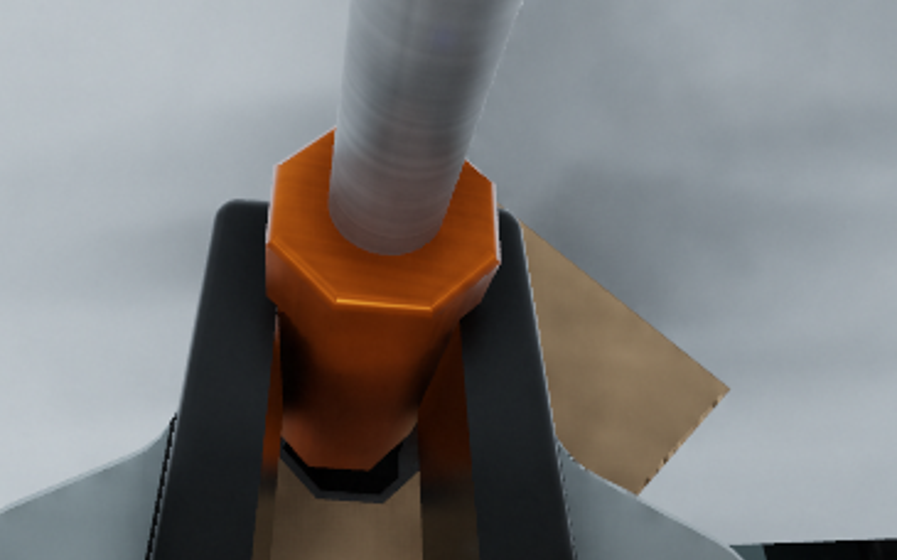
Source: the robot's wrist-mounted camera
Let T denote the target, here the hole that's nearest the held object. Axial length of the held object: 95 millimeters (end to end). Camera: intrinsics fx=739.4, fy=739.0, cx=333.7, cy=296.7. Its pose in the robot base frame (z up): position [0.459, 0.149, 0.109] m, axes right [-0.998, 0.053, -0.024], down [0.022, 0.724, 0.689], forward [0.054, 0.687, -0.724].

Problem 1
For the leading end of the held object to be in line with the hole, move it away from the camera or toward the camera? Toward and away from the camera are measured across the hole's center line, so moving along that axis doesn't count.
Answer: Away
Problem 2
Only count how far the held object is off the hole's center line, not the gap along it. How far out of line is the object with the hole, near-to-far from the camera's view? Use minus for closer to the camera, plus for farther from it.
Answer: -2 mm
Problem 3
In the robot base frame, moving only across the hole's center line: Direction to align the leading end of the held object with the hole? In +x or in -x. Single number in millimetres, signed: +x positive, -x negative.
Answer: -2
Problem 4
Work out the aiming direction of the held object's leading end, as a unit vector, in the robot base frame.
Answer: [0.13, 0.94, -0.32]
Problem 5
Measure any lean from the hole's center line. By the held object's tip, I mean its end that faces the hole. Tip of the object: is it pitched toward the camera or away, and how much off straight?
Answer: Away, 6°
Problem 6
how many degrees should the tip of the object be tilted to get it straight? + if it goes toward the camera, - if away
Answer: +6°
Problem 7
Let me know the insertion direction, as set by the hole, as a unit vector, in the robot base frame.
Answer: [0.14, 0.96, -0.22]
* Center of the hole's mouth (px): (352, 426)
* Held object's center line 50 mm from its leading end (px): (409, 103)
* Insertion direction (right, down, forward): [-0.09, 0.55, 0.83]
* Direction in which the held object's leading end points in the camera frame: [-0.07, 0.46, 0.88]
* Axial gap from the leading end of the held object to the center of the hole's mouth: 10 mm
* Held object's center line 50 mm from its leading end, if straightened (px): (421, 42)
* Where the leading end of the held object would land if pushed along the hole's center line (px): (333, 436)
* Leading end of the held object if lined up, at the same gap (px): (361, 392)
